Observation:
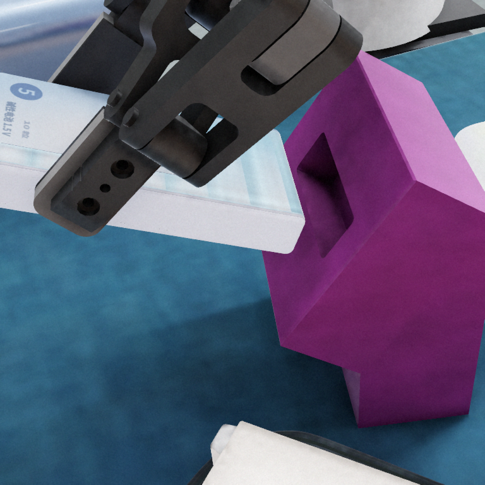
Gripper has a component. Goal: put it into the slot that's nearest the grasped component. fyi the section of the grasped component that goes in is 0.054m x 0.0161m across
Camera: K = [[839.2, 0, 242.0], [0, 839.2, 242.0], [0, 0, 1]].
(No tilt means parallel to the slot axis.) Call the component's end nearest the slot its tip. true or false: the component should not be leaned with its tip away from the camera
false
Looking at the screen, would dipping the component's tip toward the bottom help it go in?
Yes
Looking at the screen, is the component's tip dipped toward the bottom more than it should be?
No
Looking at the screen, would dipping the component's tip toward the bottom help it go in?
Yes
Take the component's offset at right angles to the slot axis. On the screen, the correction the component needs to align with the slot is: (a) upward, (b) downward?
(a) upward
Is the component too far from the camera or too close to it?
Too close to the camera, by 13.3 mm.
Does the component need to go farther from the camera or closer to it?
Farther from the camera, by 13.3 mm.
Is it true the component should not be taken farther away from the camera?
No
